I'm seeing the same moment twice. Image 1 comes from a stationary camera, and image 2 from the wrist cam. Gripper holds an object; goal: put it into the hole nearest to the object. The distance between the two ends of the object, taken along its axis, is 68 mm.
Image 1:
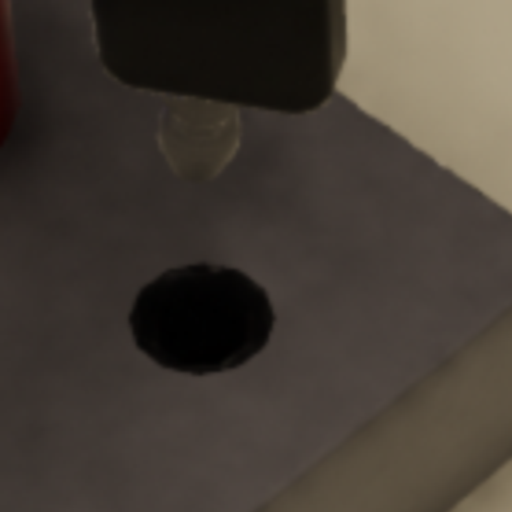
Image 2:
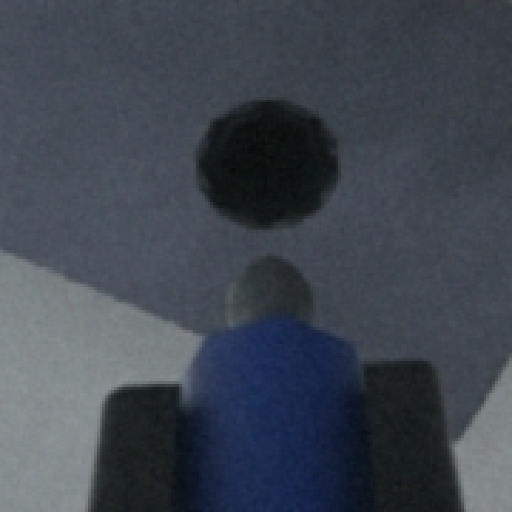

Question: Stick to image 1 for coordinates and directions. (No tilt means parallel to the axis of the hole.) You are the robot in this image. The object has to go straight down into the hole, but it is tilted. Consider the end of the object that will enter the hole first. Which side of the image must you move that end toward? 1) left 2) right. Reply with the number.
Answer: 2

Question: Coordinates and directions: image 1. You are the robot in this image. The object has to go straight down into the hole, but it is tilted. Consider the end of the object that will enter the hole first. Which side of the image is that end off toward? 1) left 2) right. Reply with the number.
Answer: 1
